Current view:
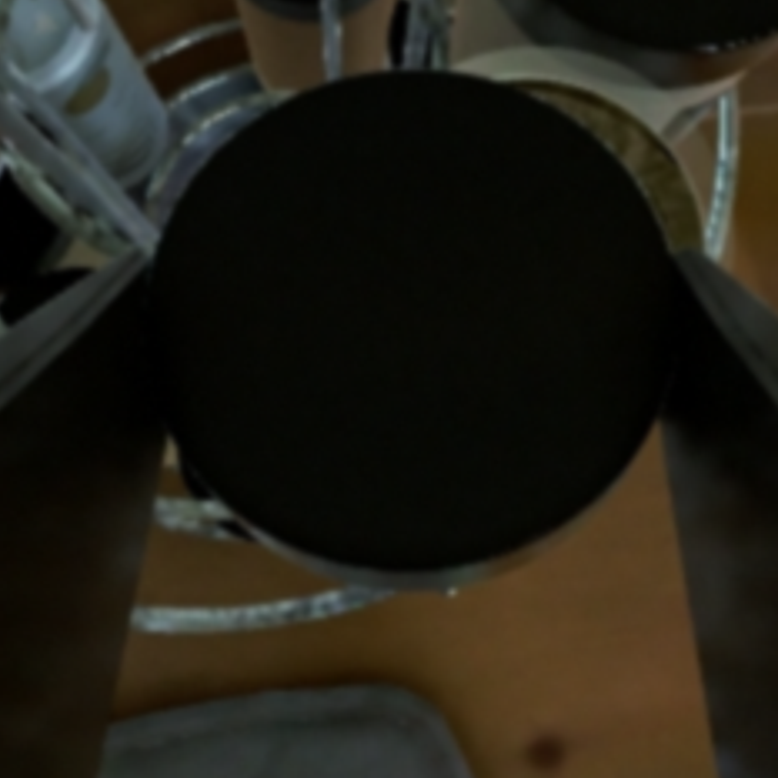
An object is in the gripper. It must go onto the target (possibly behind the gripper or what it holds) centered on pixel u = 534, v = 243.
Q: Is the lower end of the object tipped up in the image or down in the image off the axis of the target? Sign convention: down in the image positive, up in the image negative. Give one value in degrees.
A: 13
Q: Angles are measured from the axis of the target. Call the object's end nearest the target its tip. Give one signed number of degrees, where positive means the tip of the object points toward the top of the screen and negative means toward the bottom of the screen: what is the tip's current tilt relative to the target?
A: -13
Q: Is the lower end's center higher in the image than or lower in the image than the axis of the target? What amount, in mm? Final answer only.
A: 13 mm lower
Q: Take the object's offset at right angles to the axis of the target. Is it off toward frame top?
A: No
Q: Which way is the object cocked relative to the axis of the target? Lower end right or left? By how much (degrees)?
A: 4° right
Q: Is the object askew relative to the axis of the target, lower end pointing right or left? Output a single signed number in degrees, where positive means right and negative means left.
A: 4
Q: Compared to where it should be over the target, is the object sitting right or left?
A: left
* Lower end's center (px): (415, 342)
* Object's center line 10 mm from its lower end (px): (412, 303)
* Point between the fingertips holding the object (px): (400, 278)
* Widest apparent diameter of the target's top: 348 px
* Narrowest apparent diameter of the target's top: 335 px
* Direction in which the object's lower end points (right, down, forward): [0.00, 0.41, 0.91]
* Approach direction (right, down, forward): [-0.08, 0.19, 0.98]
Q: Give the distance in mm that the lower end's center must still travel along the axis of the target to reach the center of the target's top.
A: Can't tell exactly when looking along the axis: roughly 9 to 22 mm. A side view would settle it.
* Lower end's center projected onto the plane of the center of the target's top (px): (408, 357)
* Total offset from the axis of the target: 19 mm
